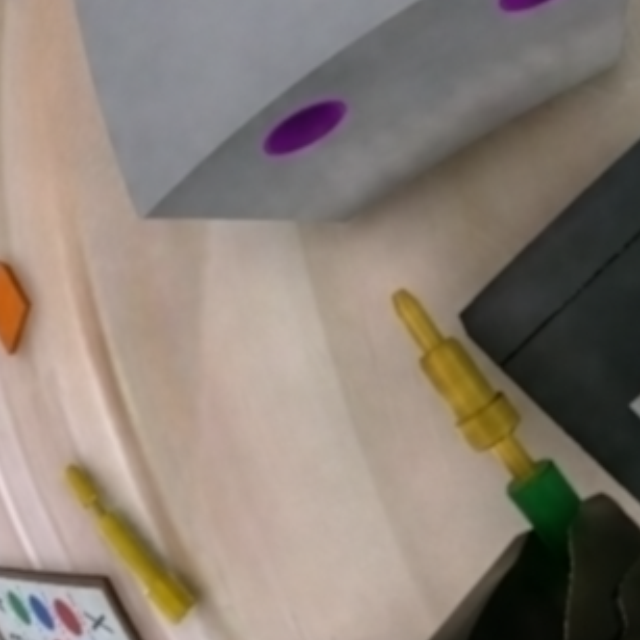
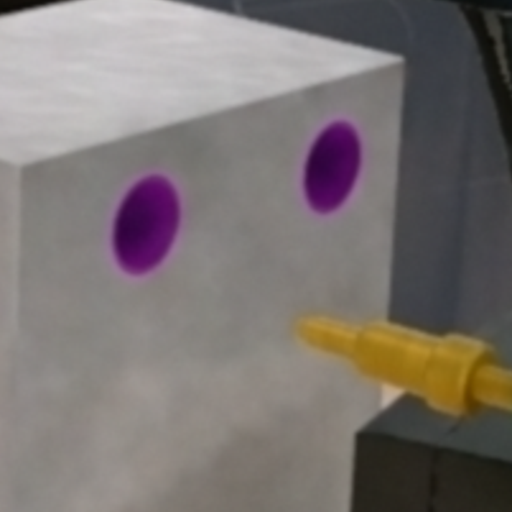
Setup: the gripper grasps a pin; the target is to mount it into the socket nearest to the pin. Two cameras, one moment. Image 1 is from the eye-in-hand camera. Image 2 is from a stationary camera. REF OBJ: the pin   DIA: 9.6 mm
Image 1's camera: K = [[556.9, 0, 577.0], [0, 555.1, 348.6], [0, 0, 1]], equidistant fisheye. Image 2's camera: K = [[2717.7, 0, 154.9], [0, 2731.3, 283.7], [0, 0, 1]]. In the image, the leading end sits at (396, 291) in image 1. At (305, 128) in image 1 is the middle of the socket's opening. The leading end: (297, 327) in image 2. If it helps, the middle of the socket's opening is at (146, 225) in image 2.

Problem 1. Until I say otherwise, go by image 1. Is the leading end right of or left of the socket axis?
right
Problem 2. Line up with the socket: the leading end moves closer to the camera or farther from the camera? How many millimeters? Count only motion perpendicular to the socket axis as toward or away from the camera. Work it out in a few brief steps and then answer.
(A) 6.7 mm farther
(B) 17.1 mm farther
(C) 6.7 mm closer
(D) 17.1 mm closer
Image 1: leading end at (396, 291), socket at (305, 128)
Image 2: leading end at (297, 327), socket at (146, 225)
Let g be the gap along the axis, d the offset away from image 1's camera, and s the offset to the right in image 1
s ≈ 0.7 mm
In image 1 it looks 28.8 mm out along the axis: 0.91 g + 0.41 d = 28.8
In image 2 it looks 6.7 mm across the axis (down is positive): 1.0 d - 0.07 s = 6.7
Solving: g = 28.6 mm, d = 6.7 mm
Final answer: C
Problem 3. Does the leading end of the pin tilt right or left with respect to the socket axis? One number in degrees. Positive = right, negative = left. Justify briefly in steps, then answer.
Leading end at (396, 291)
30 mm back along its center line: (506, 446)
If it were straight, that would be at (493, 453)
The difference has a component of 14.4 px right
At about 6.17 px/mm, that's 14.4 / 6.17 = 2.3 mm
Its back end leans asin(2.3 / 30) = 4° that way, so its leading end points left
Final answer: -4
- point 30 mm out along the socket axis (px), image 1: (395, 298)
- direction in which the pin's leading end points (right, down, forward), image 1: [-0.55, -0.82, -0.16]
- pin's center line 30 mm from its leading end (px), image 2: (495, 386)
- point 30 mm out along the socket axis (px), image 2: (316, 279)
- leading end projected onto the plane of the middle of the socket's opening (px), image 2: (136, 273)
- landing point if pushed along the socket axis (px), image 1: (316, 141)
